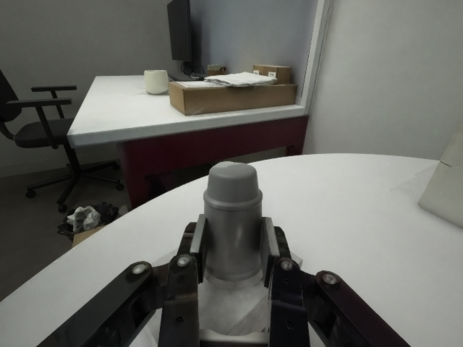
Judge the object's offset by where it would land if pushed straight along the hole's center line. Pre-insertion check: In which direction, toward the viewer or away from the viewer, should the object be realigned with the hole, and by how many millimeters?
Away from the viewer, 4 mm

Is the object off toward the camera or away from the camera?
toward the camera

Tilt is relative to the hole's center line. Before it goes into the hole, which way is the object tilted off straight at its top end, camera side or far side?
Far side
